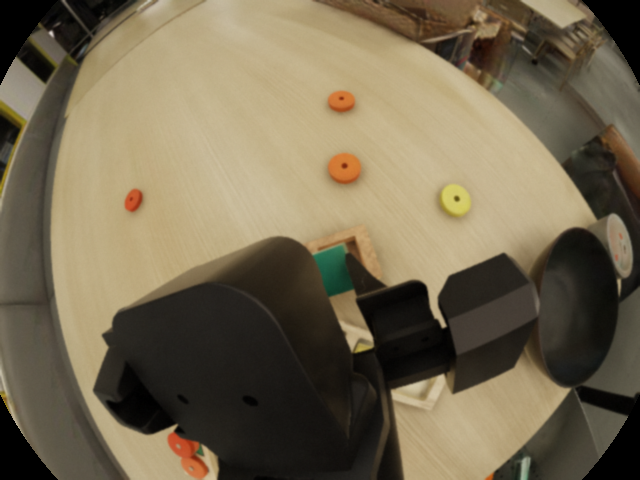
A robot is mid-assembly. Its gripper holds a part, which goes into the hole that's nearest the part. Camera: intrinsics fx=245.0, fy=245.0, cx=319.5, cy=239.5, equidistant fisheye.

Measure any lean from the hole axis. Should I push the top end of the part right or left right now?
Right
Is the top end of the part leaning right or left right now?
Left
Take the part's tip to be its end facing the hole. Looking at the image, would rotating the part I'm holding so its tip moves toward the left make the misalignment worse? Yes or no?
No
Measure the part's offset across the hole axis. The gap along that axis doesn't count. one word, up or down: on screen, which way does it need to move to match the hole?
up
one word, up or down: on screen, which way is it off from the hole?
down
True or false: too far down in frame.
True
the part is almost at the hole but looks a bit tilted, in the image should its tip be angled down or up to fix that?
its tip should be angled down.
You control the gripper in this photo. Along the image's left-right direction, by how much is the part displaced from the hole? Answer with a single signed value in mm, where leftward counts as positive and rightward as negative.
+8 mm
